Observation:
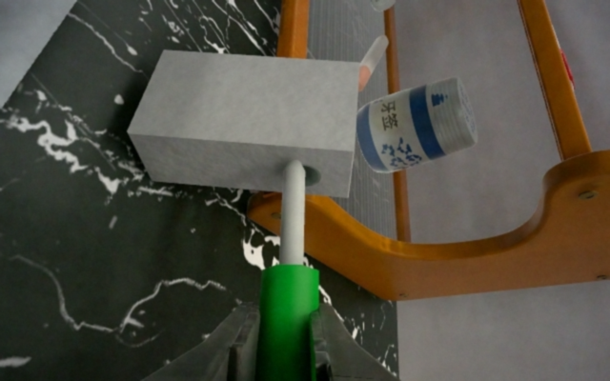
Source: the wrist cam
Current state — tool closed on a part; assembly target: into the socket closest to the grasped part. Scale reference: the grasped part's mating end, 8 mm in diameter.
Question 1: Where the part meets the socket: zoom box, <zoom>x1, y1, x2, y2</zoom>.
<zoom>240, 120, 370, 250</zoom>
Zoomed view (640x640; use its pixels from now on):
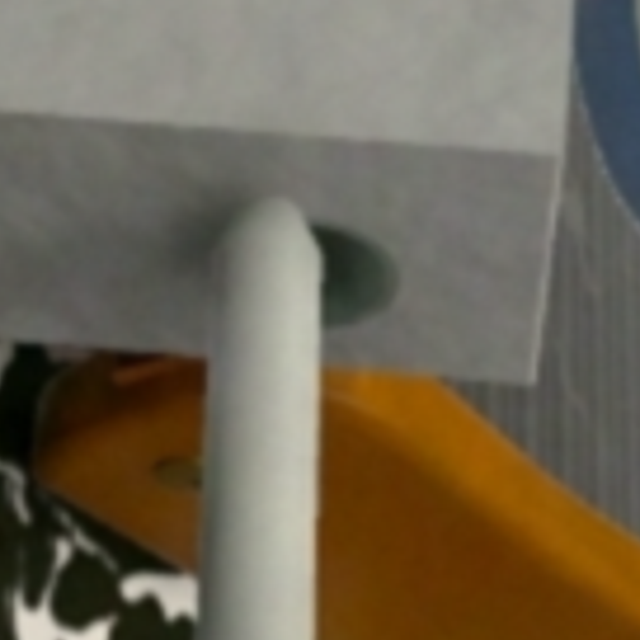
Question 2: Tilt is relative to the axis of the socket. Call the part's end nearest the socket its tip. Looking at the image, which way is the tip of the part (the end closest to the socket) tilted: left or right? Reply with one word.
left
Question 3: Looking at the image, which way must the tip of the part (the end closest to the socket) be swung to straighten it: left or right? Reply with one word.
right
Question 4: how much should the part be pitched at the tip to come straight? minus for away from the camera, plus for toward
-4.8°
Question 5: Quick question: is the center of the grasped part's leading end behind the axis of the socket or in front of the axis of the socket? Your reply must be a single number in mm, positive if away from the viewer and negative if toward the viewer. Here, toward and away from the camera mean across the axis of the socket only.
-8.1
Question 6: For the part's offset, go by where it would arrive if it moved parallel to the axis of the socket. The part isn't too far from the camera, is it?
No, it isn't.
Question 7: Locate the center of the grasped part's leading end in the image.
[268, 210]
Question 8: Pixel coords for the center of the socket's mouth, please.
[305, 274]
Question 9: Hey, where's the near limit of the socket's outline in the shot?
[313, 224]
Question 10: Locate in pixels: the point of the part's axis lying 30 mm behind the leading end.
[256, 581]
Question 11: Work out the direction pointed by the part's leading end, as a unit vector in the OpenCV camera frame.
[0.02, -0.88, 0.48]
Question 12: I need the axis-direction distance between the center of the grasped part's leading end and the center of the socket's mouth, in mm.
0.6 mm
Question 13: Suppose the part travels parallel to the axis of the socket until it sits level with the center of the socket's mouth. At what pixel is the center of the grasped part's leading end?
[269, 204]
